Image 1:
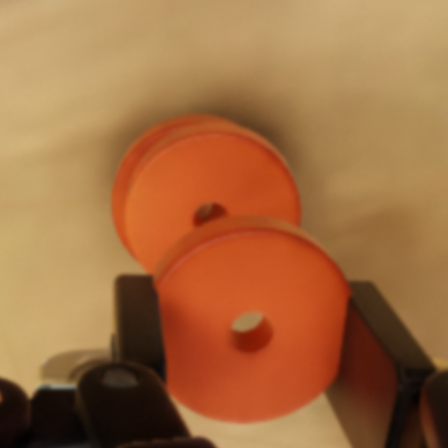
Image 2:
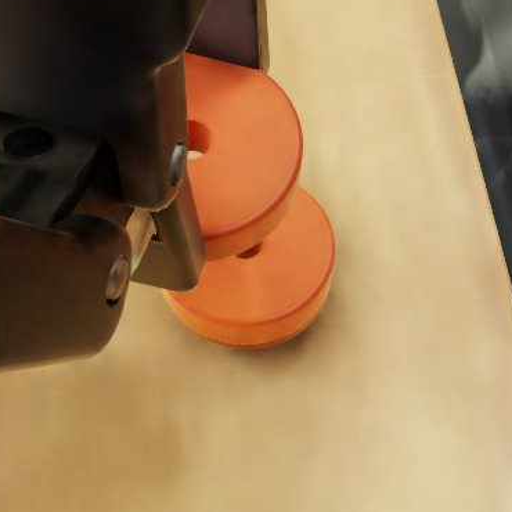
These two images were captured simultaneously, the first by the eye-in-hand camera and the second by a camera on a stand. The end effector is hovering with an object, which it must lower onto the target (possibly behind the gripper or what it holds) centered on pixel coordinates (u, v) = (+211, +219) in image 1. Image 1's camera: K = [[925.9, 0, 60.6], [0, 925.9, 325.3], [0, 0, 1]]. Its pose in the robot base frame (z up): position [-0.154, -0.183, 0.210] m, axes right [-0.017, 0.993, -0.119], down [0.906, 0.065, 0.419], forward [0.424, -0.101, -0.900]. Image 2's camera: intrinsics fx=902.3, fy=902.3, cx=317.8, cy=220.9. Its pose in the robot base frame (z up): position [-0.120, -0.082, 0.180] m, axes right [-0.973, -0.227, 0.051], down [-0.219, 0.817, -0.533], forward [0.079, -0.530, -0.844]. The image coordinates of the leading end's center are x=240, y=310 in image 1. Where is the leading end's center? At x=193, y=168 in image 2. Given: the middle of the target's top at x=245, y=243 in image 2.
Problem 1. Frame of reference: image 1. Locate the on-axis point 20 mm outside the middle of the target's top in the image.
x=214, y=252
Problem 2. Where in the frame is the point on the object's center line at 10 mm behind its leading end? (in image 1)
x=249, y=330
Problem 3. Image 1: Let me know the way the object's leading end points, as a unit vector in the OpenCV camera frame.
[0.03, -0.37, 0.93]
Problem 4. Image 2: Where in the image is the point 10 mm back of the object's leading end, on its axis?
x=191, y=138
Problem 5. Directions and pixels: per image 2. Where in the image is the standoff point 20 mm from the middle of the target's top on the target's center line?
x=243, y=187
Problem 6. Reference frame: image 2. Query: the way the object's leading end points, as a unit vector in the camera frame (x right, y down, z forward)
[-0.09, 0.45, 0.89]
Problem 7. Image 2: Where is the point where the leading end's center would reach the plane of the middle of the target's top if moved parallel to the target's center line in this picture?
x=203, y=256
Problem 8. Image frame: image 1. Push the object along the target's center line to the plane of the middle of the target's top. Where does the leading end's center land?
x=233, y=253
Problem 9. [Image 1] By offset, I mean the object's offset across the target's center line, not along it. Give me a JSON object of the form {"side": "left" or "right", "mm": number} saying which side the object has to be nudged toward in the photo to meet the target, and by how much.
{"side": "left", "mm": 3.6}
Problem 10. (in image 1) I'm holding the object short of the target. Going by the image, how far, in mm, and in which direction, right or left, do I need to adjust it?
3.6 mm, left
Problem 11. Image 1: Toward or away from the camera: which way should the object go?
Toward the camera
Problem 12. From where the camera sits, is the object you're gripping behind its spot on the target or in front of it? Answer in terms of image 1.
Behind
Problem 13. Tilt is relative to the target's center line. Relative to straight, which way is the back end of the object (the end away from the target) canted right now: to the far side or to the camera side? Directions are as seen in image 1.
Camera side
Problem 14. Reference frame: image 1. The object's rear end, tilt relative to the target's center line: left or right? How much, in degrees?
5° right
